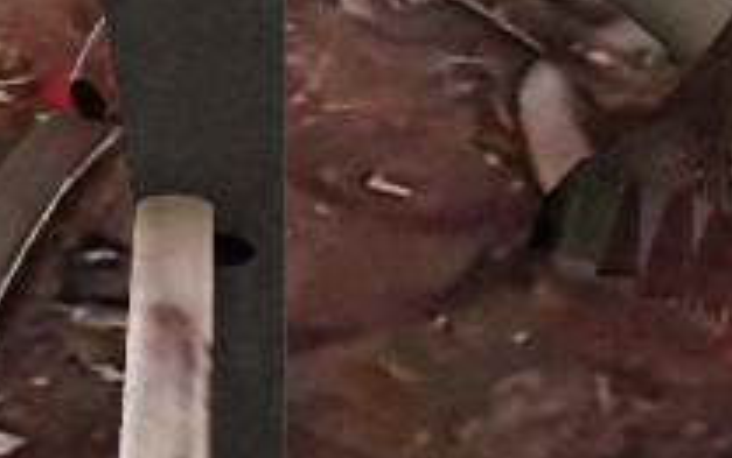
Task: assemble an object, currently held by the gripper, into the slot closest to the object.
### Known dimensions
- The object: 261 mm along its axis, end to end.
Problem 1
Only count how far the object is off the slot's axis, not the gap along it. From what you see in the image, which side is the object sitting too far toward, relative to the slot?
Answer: The left
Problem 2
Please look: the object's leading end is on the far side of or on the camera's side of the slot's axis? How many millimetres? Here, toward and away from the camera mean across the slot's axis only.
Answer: 9.3 mm to the camera's side
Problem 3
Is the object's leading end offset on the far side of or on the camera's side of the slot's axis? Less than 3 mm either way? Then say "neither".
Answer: Camera's side
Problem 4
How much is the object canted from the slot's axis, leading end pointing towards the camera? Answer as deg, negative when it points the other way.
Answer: 0
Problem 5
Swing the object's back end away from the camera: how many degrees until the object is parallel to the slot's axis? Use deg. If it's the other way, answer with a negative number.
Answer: 0
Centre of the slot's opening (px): (213, 250)
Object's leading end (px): (174, 206)
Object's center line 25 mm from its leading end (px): (171, 296)
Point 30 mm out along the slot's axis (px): (213, 356)
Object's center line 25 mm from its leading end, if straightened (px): (171, 295)
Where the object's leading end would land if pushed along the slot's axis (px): (174, 202)
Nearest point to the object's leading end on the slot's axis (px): (213, 253)
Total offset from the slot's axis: 11.9 mm
